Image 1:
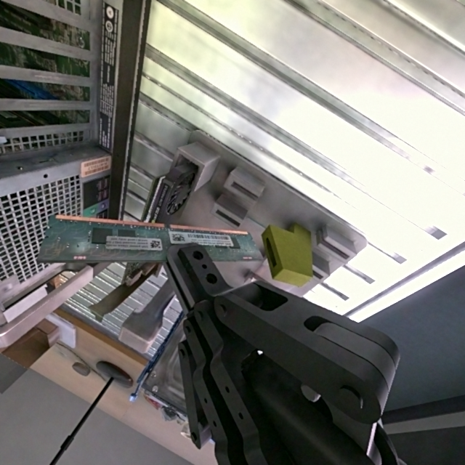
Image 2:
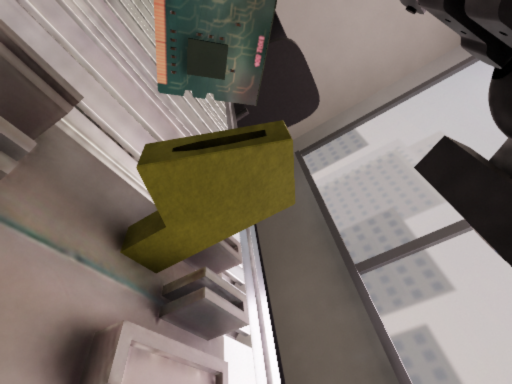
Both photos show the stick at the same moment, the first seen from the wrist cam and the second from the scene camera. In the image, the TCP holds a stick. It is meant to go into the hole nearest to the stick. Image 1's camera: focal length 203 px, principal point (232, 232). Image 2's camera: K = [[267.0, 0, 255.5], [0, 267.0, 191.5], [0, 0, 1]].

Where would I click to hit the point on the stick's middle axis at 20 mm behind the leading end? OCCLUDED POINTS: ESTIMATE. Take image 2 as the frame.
(214, 26)
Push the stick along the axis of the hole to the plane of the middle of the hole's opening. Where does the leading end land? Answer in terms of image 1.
(270, 250)
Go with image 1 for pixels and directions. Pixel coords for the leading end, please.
(256, 245)
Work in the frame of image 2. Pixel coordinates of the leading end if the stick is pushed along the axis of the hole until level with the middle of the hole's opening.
(219, 140)
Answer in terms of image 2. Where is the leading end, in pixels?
(209, 98)
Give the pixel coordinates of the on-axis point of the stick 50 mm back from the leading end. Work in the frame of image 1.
(201, 243)
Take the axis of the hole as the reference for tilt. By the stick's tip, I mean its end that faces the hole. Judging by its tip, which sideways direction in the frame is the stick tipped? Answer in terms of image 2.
Left
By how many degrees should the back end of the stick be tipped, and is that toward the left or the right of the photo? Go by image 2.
18°, toward the left.
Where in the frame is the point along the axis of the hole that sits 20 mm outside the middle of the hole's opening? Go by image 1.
(250, 244)
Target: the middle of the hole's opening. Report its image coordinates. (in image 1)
(270, 251)
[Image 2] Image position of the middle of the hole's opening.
(219, 141)
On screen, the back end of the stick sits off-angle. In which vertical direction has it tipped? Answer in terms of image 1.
Down
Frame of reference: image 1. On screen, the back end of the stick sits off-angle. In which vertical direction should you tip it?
Up
